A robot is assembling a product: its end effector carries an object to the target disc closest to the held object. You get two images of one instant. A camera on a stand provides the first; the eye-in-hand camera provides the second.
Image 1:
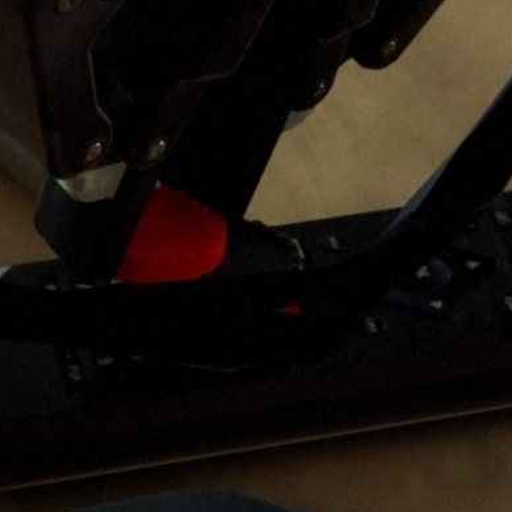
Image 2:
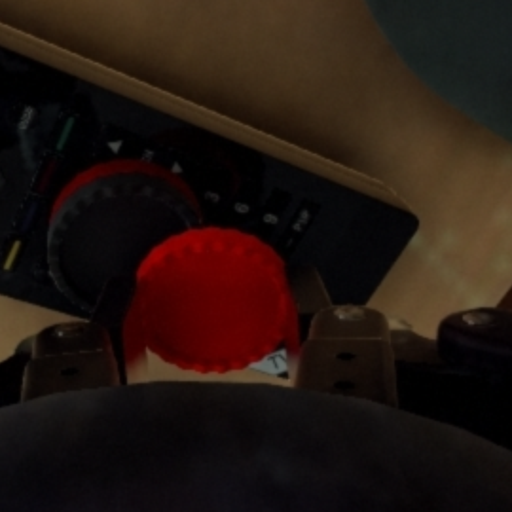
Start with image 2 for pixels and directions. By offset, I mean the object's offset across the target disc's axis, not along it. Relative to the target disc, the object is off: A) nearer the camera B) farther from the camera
B
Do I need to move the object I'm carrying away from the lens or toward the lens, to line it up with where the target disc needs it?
I need to move it toward the lens.
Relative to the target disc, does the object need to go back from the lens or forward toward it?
Forward toward the lens, 9 mm.
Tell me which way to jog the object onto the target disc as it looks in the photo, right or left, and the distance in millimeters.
Left, 15 millimeters
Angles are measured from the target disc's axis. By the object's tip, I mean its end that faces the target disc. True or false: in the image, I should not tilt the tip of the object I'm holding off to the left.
False
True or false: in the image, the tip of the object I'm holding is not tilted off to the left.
True
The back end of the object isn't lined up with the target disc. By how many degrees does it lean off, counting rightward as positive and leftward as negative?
-8°
